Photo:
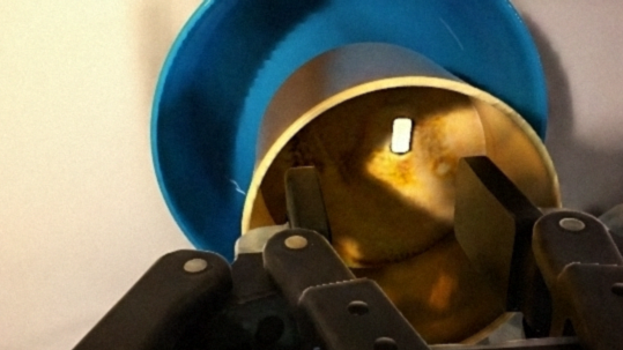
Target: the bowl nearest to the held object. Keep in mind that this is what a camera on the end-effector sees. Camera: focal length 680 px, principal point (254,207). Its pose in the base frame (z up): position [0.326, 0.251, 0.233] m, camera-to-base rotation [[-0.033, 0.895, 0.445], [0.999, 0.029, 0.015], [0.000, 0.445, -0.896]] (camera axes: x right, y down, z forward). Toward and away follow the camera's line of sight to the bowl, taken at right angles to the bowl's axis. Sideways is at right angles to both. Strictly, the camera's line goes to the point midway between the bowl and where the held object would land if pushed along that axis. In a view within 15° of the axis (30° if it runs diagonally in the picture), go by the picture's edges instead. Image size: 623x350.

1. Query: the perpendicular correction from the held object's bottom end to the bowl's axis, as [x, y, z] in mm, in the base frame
[-1.4, -4.7, 0.0]
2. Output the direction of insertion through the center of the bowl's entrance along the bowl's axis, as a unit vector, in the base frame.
[0.00, 0.00, -1.00]
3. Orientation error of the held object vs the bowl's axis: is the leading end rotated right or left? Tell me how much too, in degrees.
left, 1 degree
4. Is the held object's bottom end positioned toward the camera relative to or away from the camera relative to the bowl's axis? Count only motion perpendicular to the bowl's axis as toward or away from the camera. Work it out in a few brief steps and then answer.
Leading end at (364,152), bowl at (347,145)
Gap along the axis ≈ 2.1 mm
Pushed straight in, it lands at (363,150)
Its miss has a component of 9.8 px away from the camera
Scale that way ≈ 3.08 px/mm
Offset = 9.8 / 3.08 = 3.2 mm
=> away
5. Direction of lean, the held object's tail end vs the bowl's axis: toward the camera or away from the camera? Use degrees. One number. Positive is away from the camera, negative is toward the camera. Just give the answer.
-2
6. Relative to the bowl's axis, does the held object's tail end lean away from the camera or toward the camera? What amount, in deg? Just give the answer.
toward, 2 degrees
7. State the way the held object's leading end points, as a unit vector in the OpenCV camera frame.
[0.00, -0.42, 0.91]
